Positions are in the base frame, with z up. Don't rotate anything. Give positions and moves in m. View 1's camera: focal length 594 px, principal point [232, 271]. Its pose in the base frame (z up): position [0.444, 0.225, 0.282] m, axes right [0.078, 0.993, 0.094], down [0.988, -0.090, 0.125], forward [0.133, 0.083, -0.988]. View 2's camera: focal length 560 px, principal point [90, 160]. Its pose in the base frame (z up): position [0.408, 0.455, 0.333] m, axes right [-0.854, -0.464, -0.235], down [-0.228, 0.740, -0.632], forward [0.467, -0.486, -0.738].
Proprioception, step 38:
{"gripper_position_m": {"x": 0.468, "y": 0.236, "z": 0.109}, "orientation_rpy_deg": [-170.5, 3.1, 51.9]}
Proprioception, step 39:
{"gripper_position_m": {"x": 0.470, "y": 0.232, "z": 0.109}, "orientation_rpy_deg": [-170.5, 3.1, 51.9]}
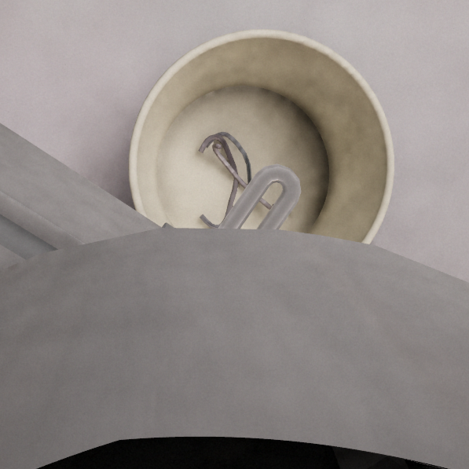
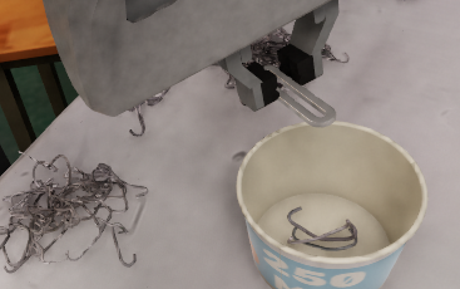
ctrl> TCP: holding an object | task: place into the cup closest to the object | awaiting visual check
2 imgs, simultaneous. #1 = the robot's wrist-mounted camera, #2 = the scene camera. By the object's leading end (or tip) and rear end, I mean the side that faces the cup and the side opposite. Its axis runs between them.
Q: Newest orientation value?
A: [-170.5, 3.1, 51.9]

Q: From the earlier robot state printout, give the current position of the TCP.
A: {"x": 0.470, "y": 0.232, "z": 0.109}

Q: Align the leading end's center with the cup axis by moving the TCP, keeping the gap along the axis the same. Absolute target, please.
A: {"x": 0.445, "y": 0.250, "z": 0.109}
